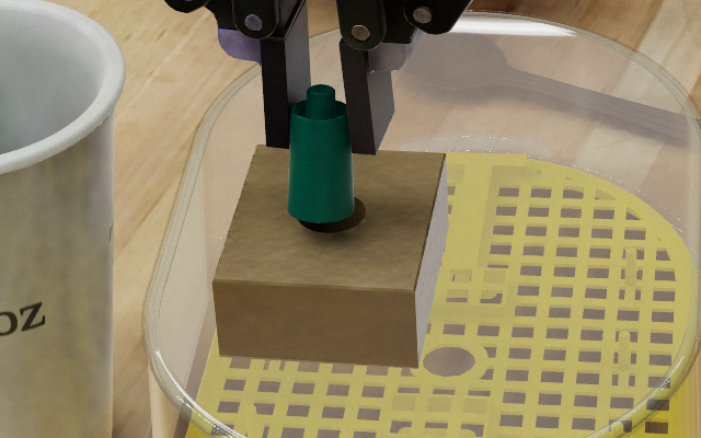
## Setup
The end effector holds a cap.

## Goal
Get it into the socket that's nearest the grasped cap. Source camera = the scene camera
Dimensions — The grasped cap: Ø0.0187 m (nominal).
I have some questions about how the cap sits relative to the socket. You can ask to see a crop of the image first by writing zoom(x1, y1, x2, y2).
zoom(180, 60, 440, 320)
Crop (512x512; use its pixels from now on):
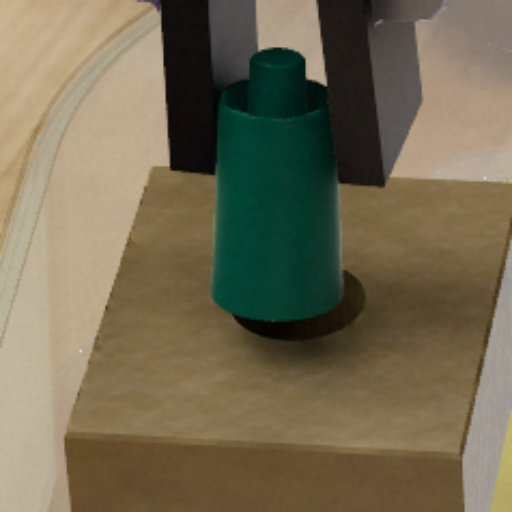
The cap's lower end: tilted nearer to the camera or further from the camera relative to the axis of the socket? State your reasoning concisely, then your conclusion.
If it were straight, the cap would be seen about 54° from end-on
It's seen about 66° from end-on
Its tail end leans 66 - 54 = 12° further from the camera, so its lower end points nearer to the camera
Answer: nearer
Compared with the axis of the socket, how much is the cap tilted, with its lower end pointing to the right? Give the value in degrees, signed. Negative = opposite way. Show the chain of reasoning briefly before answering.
Lower end at [277, 294]
30 mm back along its center line: [277, 97]
If it were straight, that would be at [264, 117]
The difference has a component of 14.2 px to the right
At about 7.19 px/mm, that's 14.2 / 7.19 = 2.0 mm
Its tail end leans asin(2.0 / 30) = 4° that way, so its lower end points to the left
Answer: -4
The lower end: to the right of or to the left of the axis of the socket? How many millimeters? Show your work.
Lower end at [277, 294], socket at [297, 300]
Gap along the axis ≈ 6.9 mm
Pushed straight in, it lands at [279, 333]
Its miss has a component of 19.8 px to the left
Scale that way ≈ 6.98 px/mm
Offset = 19.8 / 6.98 = 2.8 mm
Answer: 2.8 mm left
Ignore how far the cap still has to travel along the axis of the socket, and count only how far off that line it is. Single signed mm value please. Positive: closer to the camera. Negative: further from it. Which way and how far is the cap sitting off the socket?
7.9
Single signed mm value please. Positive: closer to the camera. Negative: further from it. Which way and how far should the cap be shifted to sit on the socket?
-7.9
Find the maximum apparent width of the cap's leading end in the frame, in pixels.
132
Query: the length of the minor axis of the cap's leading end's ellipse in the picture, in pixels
55
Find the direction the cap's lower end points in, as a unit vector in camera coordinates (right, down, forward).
[-0.01, 0.91, 0.42]
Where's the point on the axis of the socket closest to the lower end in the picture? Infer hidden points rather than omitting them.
[294, 260]
